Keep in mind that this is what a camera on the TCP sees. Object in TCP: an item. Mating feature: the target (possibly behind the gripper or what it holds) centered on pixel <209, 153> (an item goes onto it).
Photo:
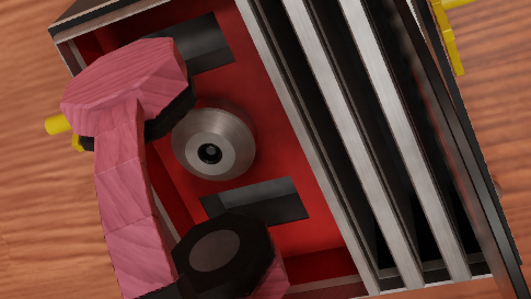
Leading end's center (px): [178, 157]
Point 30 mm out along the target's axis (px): [196, 197]
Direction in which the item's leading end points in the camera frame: [-0.01, -0.31, 0.95]
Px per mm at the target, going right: 2.3
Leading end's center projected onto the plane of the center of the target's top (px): [184, 140]
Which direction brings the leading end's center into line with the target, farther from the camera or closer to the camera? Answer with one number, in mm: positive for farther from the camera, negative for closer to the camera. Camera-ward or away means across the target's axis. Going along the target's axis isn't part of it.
2
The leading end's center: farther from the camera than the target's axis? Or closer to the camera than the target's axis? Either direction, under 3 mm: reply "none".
none
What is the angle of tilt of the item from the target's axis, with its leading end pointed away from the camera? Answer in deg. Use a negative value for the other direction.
9
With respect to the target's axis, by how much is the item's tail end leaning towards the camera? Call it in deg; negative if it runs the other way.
9
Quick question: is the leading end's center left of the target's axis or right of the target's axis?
Left
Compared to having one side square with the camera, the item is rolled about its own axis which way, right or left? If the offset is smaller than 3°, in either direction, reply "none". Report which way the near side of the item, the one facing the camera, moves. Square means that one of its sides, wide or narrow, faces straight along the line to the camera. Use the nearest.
Left
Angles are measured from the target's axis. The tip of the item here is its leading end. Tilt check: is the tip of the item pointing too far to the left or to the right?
left
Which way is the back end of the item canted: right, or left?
It's canted right.
